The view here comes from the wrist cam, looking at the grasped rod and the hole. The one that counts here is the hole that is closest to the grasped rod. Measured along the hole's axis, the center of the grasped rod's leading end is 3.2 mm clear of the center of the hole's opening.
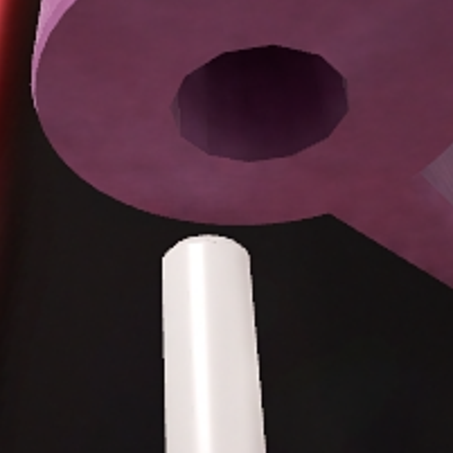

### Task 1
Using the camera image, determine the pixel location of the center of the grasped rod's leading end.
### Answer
(205, 246)
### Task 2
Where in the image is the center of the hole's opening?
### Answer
(260, 108)
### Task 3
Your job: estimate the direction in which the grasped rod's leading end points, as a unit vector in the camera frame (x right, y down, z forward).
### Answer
[-0.04, -0.86, 0.50]
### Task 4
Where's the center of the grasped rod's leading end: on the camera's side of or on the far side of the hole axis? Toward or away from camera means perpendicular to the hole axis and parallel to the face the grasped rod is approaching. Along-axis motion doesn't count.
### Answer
far side
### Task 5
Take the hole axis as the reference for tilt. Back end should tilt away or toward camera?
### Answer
toward
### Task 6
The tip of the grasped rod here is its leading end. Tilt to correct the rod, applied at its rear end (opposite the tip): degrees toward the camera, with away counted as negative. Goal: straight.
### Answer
9°
